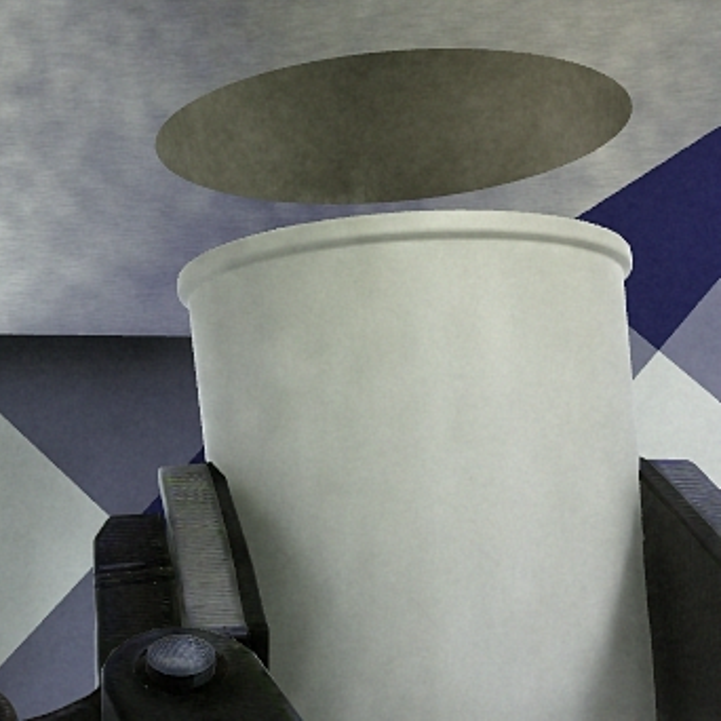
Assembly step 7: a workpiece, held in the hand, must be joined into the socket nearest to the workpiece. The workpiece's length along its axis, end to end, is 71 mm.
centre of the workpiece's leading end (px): (398, 268)
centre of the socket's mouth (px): (387, 136)
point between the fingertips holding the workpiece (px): (411, 536)
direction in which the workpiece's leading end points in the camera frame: [-0.02, -0.96, 0.28]
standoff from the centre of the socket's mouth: 13 mm
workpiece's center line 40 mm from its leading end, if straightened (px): (433, 667)

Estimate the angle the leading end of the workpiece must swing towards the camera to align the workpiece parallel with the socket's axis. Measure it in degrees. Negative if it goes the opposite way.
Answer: -1

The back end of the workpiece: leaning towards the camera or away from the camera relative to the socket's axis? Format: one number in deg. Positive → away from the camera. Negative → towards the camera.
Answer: 1

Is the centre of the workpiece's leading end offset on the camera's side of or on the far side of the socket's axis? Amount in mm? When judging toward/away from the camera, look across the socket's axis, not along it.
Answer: far side, 5 mm

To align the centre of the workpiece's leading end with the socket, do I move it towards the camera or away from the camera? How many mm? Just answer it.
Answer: towards, 5 mm
